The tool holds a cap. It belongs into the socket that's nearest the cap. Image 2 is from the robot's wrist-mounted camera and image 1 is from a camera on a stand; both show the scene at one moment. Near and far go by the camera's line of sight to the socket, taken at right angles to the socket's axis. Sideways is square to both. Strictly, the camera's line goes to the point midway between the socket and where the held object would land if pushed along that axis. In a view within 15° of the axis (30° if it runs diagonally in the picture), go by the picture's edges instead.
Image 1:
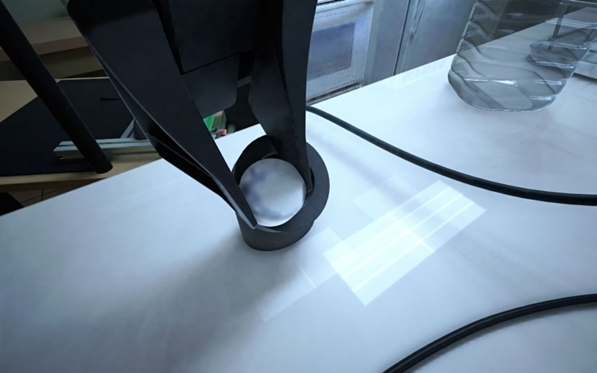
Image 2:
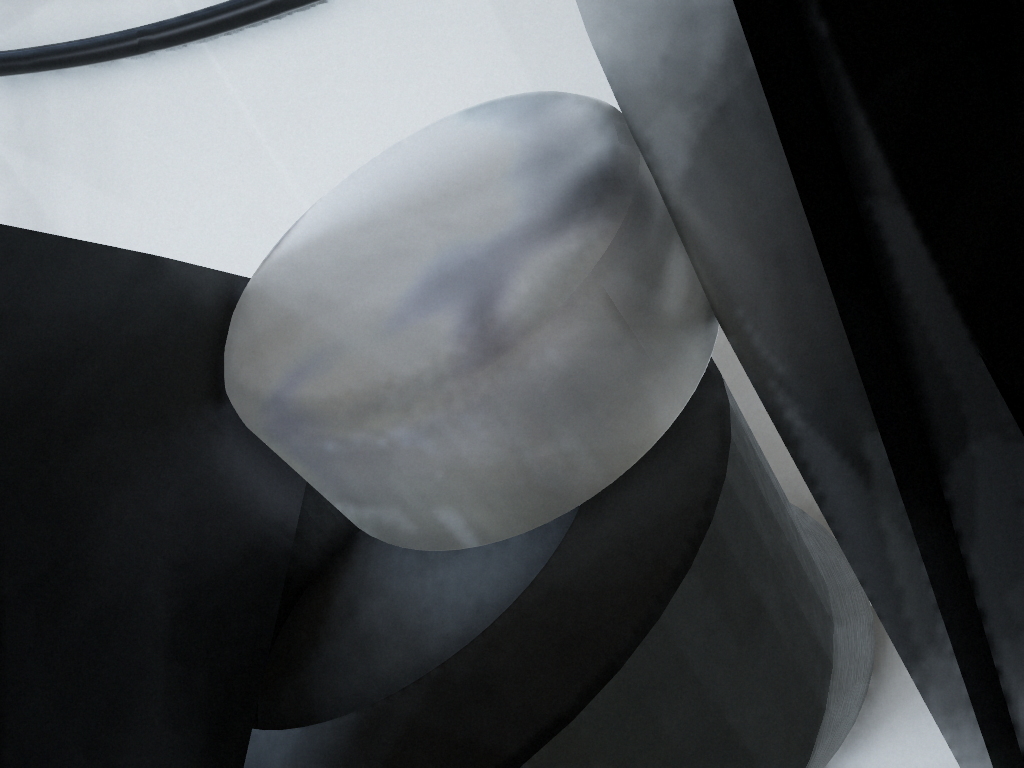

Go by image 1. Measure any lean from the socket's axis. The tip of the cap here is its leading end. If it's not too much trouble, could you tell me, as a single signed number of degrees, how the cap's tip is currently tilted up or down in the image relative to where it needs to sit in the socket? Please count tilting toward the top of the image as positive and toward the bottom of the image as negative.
-10°

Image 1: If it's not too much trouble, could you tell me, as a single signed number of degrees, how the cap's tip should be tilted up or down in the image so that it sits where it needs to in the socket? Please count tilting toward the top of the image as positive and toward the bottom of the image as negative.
+10°

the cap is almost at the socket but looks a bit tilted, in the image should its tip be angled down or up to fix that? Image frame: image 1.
its tip should be angled up.

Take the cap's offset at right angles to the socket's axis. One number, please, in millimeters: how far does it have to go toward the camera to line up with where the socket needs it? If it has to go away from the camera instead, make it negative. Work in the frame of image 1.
-19.4 mm

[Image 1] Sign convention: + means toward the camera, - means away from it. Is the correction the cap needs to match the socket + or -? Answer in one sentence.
The correction is -.

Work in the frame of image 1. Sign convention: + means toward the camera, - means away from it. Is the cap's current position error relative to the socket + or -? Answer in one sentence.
The error is +.

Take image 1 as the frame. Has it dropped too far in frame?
Yes
